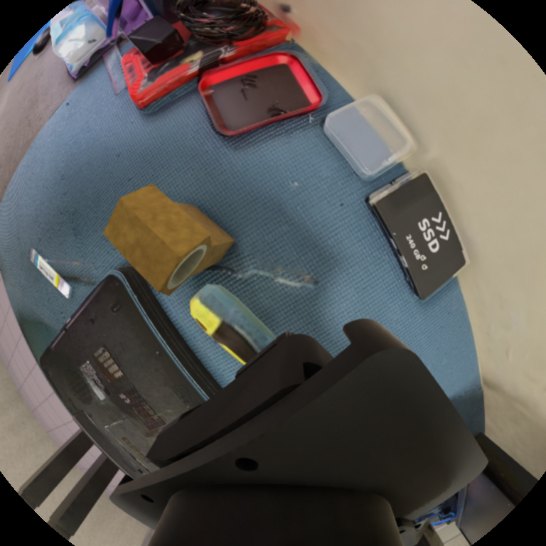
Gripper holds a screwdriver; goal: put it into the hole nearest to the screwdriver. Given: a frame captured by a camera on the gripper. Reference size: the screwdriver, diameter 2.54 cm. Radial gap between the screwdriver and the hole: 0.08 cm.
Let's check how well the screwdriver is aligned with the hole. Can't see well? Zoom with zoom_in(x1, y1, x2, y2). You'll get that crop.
zoom_in(90, 210, 290, 410)
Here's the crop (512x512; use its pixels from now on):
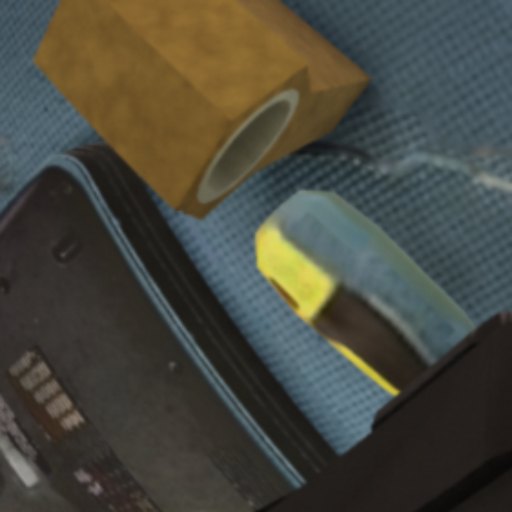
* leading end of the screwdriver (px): (275, 210)
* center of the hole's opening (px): (249, 147)
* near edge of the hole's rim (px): (238, 134)
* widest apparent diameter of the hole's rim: 122 px
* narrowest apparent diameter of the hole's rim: 31 px
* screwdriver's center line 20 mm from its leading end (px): (344, 277)
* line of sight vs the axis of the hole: 75.7°
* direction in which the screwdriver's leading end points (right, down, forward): [-0.72, -0.69, -0.04]
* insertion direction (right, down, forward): [-0.76, -0.65, -0.04]
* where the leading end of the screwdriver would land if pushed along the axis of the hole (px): (226, 166)
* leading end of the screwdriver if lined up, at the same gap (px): (296, 189)
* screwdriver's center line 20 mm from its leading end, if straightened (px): (348, 273)
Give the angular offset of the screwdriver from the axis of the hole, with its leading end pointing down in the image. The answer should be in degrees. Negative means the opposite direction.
-3.7
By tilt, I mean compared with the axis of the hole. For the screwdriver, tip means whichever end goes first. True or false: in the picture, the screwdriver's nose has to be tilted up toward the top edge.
False
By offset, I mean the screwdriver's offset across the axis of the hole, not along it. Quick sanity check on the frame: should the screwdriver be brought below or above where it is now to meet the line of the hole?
Above
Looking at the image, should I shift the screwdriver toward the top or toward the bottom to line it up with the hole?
Shift it toward the top of the image.
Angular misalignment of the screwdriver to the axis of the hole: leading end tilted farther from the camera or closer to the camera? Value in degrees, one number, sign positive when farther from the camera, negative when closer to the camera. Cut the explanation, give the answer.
-0.9
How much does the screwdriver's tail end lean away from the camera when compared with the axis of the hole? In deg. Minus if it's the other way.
0.9
